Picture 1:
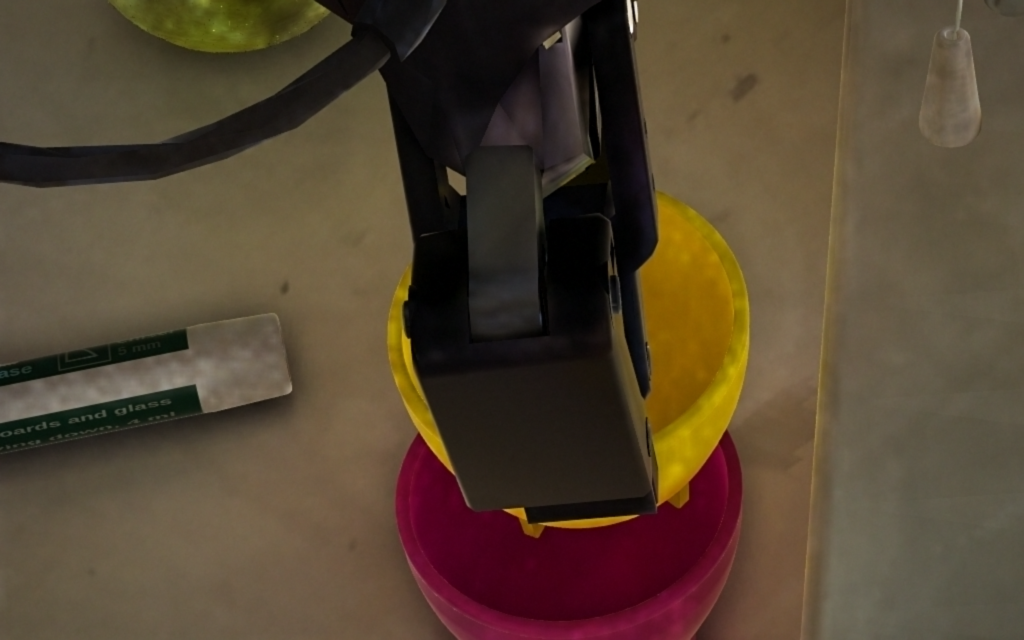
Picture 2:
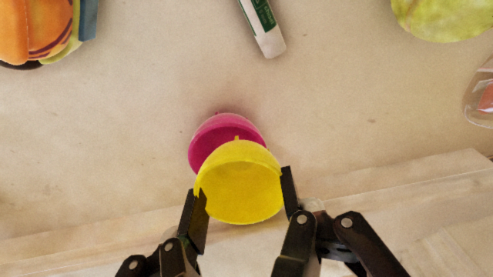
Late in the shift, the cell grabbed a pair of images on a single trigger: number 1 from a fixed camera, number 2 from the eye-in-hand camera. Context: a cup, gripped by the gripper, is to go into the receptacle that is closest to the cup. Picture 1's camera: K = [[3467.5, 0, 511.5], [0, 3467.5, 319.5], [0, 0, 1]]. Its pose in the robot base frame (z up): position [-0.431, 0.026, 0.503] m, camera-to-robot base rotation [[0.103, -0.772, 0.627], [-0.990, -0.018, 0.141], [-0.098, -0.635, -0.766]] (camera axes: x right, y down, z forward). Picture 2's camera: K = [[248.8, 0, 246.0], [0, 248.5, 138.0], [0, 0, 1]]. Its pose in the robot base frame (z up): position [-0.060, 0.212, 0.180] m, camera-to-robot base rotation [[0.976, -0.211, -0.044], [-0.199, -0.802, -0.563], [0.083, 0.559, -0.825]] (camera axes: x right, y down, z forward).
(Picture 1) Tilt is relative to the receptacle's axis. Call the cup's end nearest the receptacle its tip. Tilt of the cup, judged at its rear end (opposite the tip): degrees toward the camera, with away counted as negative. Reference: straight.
4.1°
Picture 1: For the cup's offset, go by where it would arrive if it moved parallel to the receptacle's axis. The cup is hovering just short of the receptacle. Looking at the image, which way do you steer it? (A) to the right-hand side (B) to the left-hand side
B
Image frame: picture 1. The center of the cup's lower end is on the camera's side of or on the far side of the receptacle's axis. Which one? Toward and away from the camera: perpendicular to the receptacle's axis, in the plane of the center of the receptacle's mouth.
Far side
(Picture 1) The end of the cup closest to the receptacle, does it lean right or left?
It leans right.
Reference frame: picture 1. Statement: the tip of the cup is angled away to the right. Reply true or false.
true
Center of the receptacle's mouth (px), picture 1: (567, 487)
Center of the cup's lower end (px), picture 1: (589, 434)
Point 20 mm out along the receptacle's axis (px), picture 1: (557, 414)
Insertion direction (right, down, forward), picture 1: [0.10, 0.63, 0.77]
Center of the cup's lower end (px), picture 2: (241, 160)
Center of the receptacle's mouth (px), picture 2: (228, 157)
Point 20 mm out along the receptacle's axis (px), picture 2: (228, 176)
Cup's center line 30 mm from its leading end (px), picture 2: (241, 189)
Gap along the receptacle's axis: 2.4 mm
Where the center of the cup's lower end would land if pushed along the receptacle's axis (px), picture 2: (241, 158)
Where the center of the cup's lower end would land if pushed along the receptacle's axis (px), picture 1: (590, 443)
